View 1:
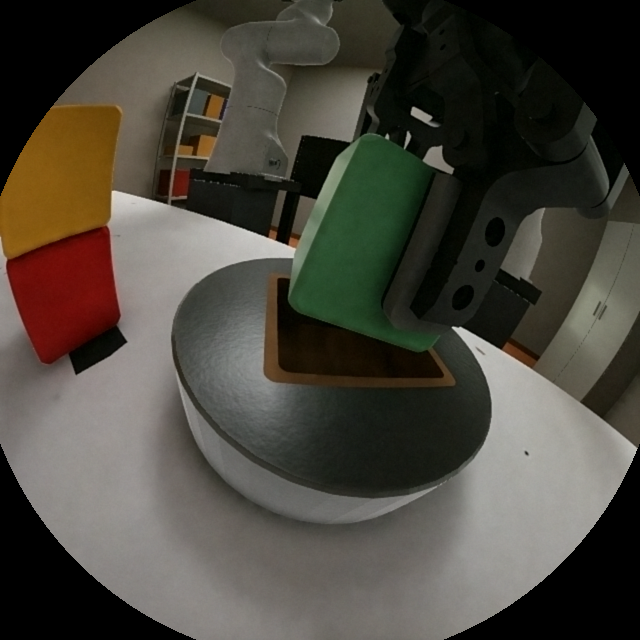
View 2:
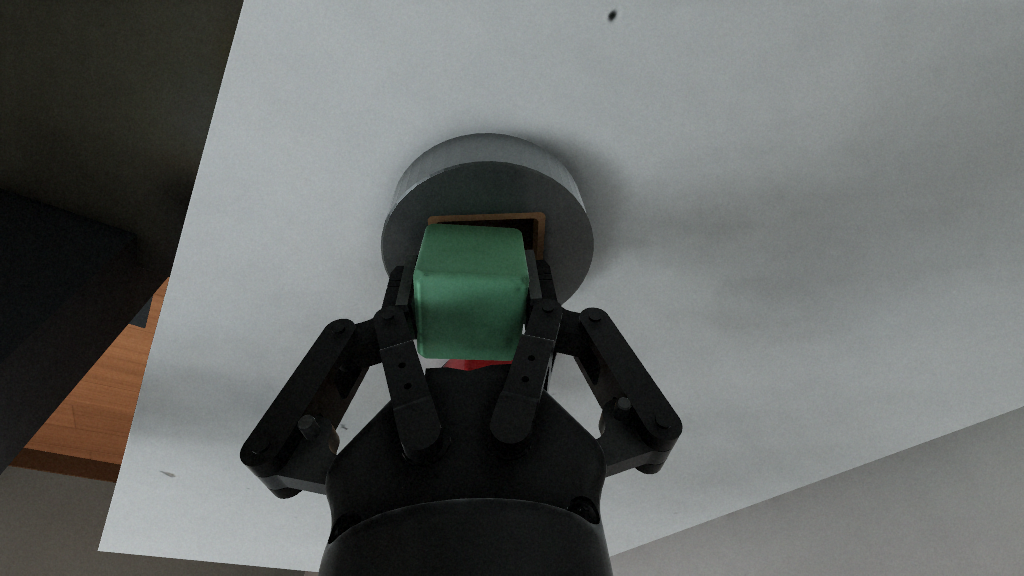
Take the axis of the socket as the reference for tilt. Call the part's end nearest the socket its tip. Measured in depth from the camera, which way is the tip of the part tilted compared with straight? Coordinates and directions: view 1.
Toward the camera
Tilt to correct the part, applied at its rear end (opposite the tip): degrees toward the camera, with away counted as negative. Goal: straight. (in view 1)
4°
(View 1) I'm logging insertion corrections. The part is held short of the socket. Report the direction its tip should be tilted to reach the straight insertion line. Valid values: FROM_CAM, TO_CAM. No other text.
FROM_CAM
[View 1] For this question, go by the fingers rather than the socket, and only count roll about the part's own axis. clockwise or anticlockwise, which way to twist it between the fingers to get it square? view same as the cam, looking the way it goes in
anticlockwise
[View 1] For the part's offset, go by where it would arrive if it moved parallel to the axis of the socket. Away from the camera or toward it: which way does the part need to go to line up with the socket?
toward
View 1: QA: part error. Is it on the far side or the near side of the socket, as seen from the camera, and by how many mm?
Far side, 8.1 mm
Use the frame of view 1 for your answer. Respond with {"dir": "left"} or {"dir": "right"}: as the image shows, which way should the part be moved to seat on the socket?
{"dir": "right"}
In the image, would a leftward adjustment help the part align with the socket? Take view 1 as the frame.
No
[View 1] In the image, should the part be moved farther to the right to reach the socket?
Yes
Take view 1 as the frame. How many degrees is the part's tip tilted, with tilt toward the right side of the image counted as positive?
-7°
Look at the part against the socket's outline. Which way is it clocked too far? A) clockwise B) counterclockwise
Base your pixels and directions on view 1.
A
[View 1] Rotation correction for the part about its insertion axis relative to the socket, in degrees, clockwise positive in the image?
-6
